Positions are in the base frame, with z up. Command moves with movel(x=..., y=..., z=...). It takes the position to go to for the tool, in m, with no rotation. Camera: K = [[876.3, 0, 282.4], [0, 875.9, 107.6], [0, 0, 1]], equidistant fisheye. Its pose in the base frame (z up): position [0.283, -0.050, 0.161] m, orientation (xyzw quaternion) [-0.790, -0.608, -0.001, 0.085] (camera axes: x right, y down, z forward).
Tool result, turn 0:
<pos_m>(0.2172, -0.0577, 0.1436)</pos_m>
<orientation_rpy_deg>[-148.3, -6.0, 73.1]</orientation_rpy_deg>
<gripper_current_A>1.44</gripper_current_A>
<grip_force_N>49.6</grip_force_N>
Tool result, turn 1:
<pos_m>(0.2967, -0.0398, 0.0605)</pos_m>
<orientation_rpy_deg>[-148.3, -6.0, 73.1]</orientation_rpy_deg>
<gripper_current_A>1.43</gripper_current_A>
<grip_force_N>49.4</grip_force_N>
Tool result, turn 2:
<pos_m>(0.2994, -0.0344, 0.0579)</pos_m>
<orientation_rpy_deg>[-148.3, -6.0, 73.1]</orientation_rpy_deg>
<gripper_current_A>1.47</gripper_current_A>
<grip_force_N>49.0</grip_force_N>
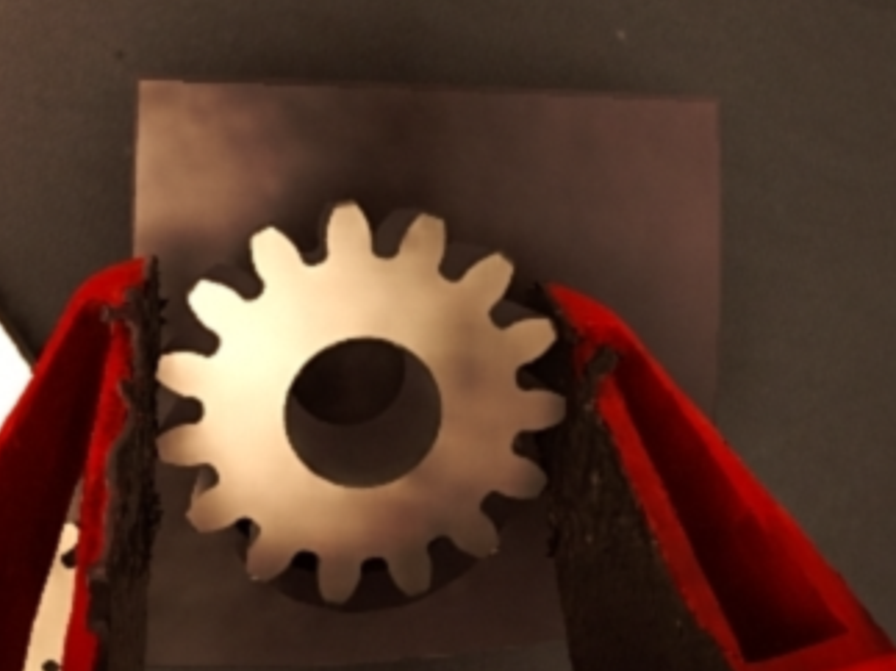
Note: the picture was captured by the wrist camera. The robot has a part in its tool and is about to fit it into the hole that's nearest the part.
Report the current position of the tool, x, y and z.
(0.2994, -0.0344, 0.0579)
